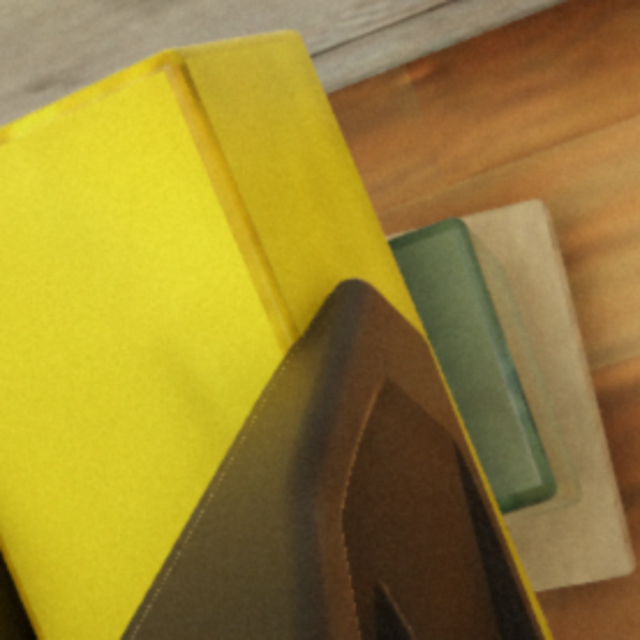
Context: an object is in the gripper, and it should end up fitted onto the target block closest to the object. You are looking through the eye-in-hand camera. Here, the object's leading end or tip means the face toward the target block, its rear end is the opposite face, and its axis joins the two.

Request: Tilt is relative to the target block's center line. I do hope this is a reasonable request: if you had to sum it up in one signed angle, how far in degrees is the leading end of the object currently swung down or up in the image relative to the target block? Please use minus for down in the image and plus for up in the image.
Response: +20°

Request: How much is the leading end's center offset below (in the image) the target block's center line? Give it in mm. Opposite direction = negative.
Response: 1

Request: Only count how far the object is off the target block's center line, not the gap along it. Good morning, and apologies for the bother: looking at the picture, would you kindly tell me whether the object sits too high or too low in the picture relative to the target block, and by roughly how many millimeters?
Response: Too low, by 1 mm

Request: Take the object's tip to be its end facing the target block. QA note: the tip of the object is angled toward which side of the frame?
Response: Right

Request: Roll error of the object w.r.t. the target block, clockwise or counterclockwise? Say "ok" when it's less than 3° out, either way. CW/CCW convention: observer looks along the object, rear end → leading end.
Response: ok

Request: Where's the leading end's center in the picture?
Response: [286, 397]

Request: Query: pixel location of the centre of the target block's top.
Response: [363, 398]

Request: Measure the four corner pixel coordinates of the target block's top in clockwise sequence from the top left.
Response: [186, 307], [461, 208], [563, 499], [266, 588]

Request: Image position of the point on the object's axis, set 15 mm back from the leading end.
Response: [230, 450]

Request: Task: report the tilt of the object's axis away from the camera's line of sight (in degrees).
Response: 24

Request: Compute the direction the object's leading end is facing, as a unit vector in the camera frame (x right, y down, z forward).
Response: [0.37, -0.17, 0.91]

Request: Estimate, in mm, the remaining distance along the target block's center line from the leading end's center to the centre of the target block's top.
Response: Hard to tell from nearly end-on: probably 12 to 28 mm. A look from the side would help.

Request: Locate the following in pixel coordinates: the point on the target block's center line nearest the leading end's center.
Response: [328, 385]

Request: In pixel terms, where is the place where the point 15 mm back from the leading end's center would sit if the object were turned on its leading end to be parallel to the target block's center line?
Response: [235, 383]

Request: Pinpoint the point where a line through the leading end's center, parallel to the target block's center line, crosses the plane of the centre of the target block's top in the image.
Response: [325, 408]

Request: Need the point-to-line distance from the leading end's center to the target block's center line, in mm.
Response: 4
